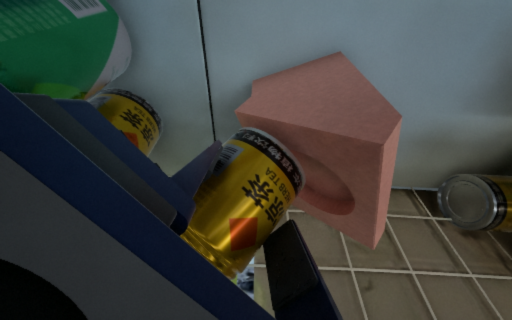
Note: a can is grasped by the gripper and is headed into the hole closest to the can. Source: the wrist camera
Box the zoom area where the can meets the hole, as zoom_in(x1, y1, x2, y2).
zoom_in(140, 40, 400, 300)
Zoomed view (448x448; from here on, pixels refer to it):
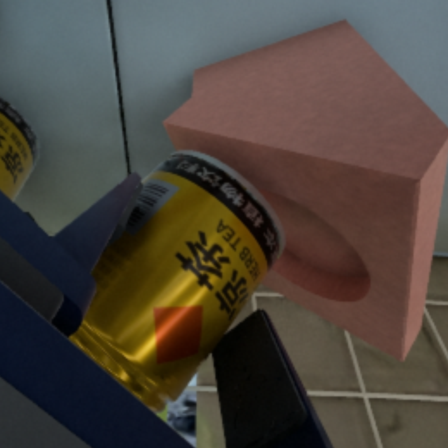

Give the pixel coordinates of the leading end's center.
[221, 208]

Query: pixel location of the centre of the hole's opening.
[291, 247]

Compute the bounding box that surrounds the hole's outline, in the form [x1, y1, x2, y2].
[229, 188, 370, 302]

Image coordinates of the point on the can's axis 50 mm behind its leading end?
[144, 295]

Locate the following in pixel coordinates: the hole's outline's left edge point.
[230, 198]

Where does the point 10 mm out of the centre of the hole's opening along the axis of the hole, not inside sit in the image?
[278, 264]

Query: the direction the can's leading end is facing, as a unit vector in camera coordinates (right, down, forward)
[0.62, -0.68, 0.39]

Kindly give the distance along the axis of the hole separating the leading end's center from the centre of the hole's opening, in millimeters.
6.5 mm

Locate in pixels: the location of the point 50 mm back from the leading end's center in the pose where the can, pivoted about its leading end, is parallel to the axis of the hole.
[142, 294]

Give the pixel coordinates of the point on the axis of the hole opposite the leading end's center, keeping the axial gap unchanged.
[283, 258]

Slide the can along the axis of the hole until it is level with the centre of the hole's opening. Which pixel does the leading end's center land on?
[230, 198]

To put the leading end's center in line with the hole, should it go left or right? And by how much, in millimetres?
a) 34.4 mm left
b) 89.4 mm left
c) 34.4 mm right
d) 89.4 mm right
c

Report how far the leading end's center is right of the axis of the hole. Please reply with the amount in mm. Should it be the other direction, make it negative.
-34.4

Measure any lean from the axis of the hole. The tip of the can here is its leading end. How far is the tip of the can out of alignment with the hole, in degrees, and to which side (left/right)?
2 degrees, left

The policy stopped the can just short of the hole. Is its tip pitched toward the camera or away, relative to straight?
Its tip is pitched away from the camera.
